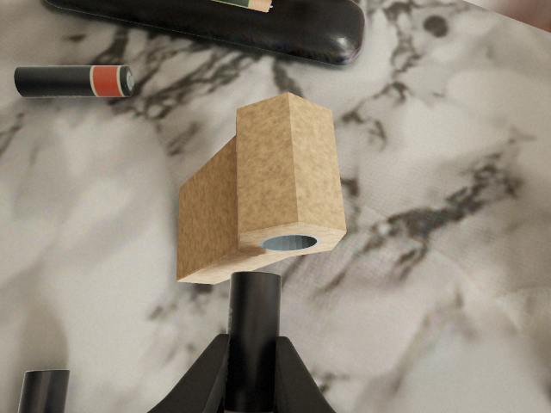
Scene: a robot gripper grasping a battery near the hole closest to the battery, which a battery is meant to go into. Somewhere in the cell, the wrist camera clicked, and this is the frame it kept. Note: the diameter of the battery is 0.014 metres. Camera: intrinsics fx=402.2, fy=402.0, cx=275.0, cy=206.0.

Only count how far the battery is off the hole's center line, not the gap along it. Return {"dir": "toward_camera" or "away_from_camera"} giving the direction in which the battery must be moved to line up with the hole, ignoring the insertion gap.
{"dir": "toward_camera"}
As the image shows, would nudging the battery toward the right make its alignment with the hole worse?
No
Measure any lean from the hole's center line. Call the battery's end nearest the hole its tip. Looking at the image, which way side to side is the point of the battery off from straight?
Right
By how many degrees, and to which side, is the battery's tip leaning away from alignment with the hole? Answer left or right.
5 degrees, right
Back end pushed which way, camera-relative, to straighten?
Toward the camera.
